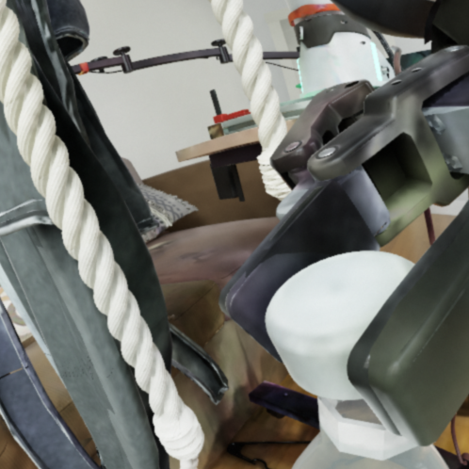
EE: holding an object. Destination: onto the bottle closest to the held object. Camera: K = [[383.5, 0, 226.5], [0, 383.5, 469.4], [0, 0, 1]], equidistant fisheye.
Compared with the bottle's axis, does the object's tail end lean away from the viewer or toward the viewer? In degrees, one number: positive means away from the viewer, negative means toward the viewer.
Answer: -11
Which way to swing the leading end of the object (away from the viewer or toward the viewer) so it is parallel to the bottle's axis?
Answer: toward
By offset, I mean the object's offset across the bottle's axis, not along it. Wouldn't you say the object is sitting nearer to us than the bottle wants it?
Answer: Yes
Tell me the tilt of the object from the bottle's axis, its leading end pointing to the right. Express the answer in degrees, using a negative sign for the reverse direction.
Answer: 11
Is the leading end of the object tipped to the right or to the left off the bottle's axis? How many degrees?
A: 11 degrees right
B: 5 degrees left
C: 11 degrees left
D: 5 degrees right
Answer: A
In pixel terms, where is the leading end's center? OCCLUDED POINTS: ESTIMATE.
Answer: (359, 341)
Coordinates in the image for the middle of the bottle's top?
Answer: (373, 391)
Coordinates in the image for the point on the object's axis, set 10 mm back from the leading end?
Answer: (345, 299)
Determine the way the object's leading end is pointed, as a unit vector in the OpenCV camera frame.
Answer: [0.47, 0.51, 0.72]
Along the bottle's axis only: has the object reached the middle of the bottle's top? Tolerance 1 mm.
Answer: no
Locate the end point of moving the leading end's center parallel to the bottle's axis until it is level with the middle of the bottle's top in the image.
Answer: (362, 397)
